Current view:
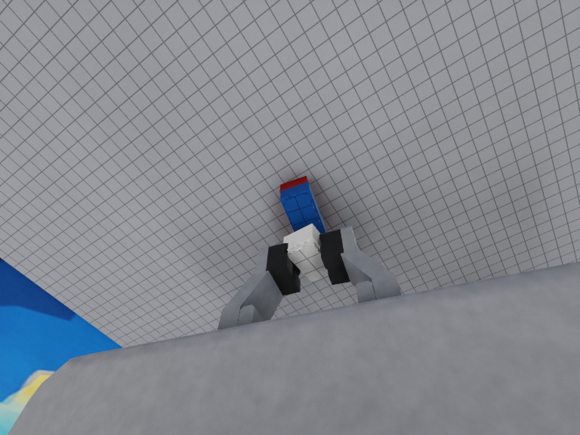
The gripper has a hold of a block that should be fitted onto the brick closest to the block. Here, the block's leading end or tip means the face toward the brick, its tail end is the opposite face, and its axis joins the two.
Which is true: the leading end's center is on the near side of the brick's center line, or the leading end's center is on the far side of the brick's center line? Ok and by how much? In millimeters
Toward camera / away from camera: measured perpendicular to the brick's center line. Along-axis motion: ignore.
3.2 mm to the near side

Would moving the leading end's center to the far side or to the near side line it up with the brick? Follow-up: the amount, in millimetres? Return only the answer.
3.2 mm to the far side

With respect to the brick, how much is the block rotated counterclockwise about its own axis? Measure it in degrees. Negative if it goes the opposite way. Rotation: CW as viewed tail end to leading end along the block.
13.0

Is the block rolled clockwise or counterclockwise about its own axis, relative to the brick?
counterclockwise

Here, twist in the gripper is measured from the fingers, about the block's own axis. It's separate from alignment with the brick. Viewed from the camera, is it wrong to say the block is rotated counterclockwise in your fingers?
No

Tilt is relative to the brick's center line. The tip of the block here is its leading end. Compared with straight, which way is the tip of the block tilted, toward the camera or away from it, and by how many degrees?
Toward the camera, 8.1°

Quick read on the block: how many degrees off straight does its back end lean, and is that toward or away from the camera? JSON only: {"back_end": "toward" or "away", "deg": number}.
{"back_end": "away", "deg": 8.1}
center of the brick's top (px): x=309, y=234
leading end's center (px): x=311, y=246
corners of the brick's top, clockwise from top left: x=282, y=201, x=308, y=192, x=334, y=262, x=311, y=269
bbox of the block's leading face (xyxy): [283, 223, 337, 267]
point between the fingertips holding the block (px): x=309, y=245
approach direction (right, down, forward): [0.02, -0.49, 0.87]
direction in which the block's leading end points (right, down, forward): [0.03, -0.61, 0.79]

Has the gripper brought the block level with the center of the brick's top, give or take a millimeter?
no
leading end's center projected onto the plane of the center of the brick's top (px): x=309, y=228
